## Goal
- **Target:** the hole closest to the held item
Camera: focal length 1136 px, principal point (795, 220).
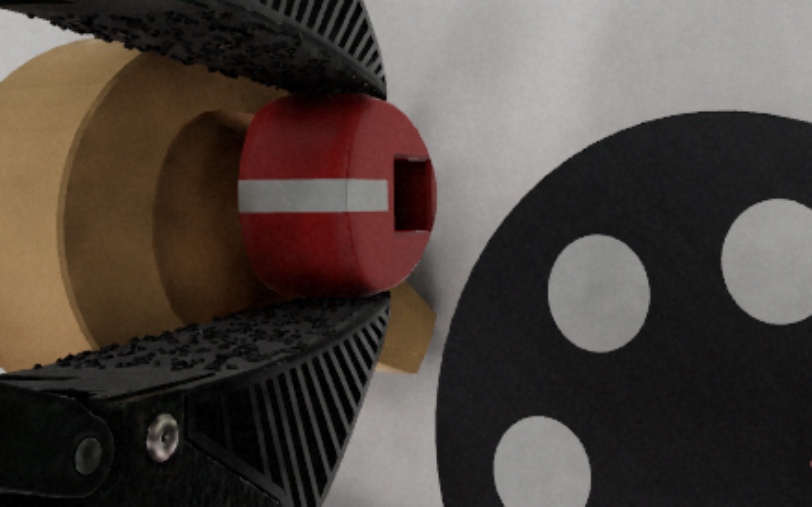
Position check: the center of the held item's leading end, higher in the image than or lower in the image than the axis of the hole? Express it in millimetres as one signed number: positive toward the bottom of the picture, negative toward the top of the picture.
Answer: -4.8
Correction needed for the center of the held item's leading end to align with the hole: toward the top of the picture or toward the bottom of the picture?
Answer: down
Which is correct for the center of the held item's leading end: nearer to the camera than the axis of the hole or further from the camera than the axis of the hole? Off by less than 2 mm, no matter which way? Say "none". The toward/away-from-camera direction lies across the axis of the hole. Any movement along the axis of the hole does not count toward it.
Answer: further
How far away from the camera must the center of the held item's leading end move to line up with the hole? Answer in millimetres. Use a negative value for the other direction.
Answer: -2.9
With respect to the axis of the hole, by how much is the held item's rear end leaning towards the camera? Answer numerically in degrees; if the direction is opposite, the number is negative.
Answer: -14
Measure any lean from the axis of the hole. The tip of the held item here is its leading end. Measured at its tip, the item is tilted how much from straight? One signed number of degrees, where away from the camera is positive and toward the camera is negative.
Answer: -14°
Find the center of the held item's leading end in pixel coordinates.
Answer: (290, 196)
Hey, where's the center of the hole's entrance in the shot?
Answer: (247, 224)
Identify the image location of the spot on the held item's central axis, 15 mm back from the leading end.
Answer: (375, 195)
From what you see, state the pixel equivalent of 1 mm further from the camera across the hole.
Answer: 4.9
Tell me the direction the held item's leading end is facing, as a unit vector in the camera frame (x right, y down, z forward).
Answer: [-0.99, 0.00, 0.14]
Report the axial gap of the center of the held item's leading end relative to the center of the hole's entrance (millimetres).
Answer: 6.4 mm
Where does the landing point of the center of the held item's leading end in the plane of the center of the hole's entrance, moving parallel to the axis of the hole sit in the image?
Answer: (261, 196)
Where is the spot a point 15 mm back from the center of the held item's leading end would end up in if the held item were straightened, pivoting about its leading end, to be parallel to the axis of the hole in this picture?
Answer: (362, 195)
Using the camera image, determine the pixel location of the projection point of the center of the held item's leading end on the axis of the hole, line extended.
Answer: (277, 225)
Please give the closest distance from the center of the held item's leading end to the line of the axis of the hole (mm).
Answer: 5.6 mm
